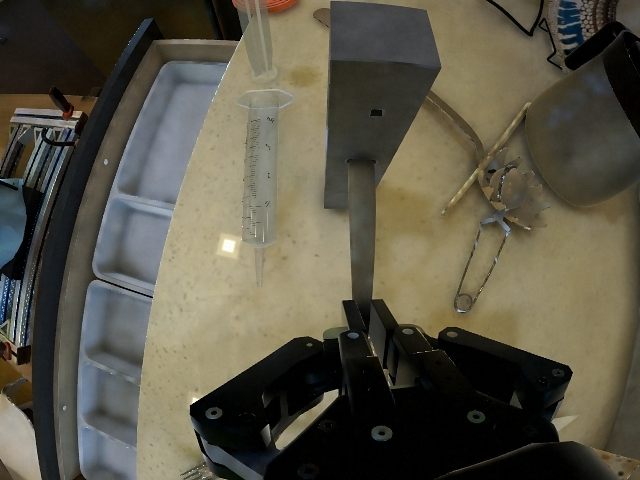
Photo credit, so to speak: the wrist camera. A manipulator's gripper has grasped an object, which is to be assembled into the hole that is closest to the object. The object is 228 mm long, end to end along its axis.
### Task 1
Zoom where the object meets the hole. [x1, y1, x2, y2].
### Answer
[300, 120, 440, 260]
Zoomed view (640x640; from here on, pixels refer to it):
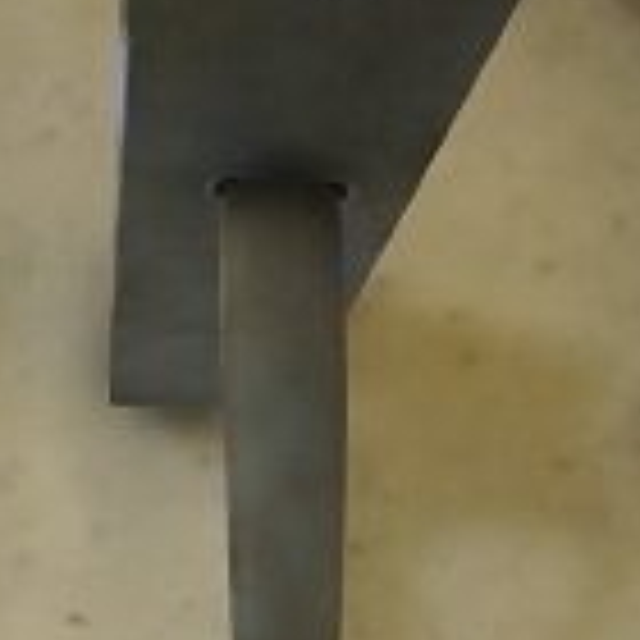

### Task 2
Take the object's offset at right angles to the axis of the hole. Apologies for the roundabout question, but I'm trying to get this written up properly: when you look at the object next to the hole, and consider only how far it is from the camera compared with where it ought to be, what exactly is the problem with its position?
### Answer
It's too close to the camera

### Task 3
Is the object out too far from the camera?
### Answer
No

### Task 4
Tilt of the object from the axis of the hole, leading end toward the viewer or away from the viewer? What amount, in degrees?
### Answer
9 deg toward

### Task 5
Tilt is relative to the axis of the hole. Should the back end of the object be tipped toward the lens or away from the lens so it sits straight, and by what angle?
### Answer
Toward the lens, 9°
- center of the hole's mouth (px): (281, 190)
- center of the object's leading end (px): (280, 179)
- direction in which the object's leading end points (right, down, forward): [0.00, -1.00, -0.01]

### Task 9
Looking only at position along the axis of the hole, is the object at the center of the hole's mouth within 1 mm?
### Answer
yes
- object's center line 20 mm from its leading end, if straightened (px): (284, 337)
